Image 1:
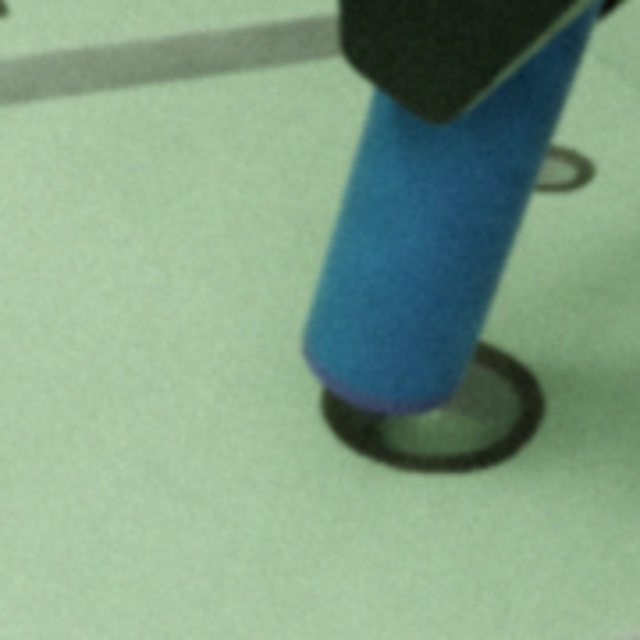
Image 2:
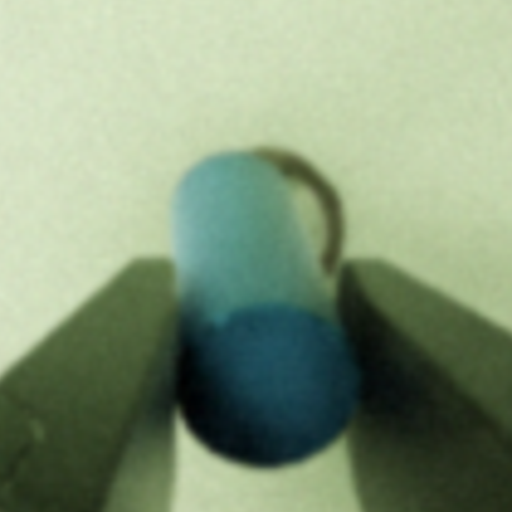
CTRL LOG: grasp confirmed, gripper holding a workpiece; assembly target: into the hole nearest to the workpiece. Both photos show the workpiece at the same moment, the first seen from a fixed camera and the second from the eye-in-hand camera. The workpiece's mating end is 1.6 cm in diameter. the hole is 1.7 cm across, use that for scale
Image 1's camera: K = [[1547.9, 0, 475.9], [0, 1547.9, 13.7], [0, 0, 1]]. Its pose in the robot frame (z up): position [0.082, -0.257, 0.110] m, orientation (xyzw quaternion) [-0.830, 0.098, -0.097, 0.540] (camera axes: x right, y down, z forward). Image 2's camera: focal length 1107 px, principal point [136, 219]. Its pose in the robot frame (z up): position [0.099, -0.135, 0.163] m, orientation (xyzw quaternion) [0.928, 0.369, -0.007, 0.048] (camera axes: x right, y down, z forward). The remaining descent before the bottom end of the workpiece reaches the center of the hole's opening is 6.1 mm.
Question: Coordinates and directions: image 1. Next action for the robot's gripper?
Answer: Tilt the workpiece's tail end 12° left and 6° farther from the camera, pivoting on its leading end. Move the workpiece 5.1 mm right and 1.9 mm farther from the camera. Then push it straight in.
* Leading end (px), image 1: [382, 357]
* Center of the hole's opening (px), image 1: [434, 398]
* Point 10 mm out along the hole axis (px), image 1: [438, 313]
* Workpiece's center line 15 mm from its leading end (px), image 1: [422, 235]
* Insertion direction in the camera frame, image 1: [-0.06, 0.92, 0.40]
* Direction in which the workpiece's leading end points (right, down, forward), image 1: [-0.27, 0.84, 0.47]
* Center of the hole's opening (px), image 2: [262, 232]
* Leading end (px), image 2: [232, 210]
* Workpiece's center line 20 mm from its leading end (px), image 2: [243, 266]
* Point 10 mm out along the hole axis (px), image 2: [268, 240]
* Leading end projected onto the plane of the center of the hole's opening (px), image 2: [230, 207]
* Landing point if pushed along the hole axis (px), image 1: [380, 409]

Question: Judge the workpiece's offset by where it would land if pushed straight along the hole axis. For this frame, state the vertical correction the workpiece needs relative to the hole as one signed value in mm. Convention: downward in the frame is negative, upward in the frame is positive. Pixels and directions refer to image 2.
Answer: -3.4 mm

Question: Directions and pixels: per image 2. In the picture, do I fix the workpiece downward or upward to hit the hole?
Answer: Fix it downward in the picture.
